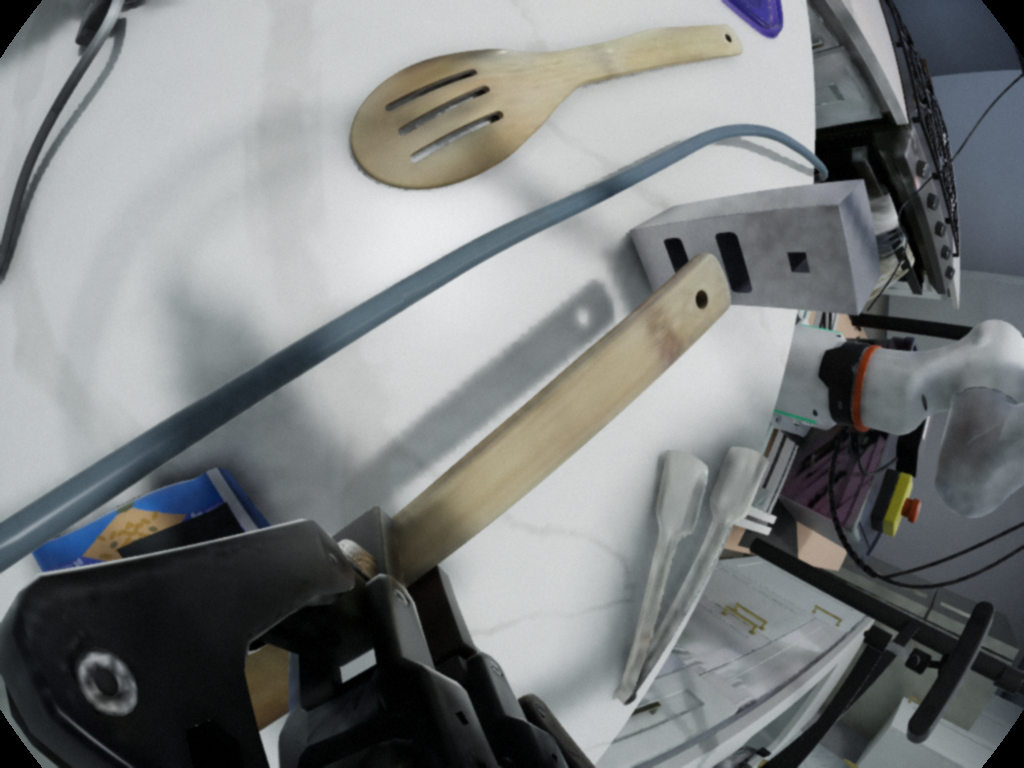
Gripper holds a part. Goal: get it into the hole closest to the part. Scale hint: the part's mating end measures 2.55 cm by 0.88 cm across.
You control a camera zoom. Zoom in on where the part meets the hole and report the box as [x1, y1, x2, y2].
[510, 130, 760, 380]
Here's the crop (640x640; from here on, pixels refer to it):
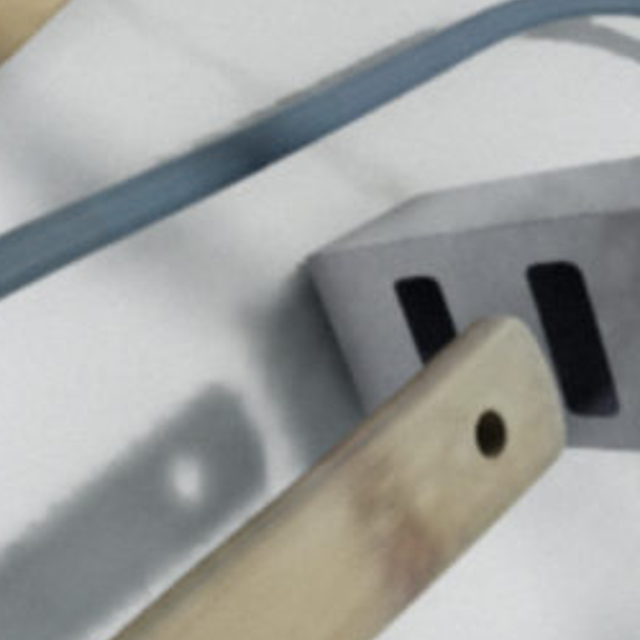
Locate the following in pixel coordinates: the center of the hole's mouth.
(574, 341)
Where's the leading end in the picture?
(534, 371)
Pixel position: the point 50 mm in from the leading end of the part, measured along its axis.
(343, 548)
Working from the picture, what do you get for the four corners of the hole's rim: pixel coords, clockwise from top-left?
(522, 264), (577, 259), (623, 418), (568, 416)
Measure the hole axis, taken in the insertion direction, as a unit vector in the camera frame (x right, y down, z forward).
[0.79, -0.55, 0.26]
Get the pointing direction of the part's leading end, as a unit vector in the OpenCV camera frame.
[0.76, -0.61, 0.23]
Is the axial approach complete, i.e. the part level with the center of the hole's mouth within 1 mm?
No
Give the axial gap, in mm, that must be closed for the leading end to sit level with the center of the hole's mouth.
14.8 mm
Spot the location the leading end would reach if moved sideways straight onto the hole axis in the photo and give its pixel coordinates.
(529, 376)
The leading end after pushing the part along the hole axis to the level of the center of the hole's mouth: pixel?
(578, 336)
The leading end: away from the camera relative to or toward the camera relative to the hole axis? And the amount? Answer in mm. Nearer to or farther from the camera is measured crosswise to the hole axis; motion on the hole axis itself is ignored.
Toward, 1.6 mm
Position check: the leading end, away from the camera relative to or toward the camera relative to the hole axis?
Toward
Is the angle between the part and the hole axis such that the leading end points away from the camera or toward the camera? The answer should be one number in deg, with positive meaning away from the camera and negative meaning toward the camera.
-2
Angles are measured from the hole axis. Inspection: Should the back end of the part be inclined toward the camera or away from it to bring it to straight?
The back end should be inclined 2° toward the camera.
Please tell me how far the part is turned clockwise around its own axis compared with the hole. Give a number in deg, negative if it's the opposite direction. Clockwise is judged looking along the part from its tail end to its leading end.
-2
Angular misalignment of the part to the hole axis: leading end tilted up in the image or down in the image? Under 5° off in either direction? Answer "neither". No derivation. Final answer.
neither
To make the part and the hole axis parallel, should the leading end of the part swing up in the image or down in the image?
Down
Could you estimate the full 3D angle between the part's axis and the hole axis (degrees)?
4°
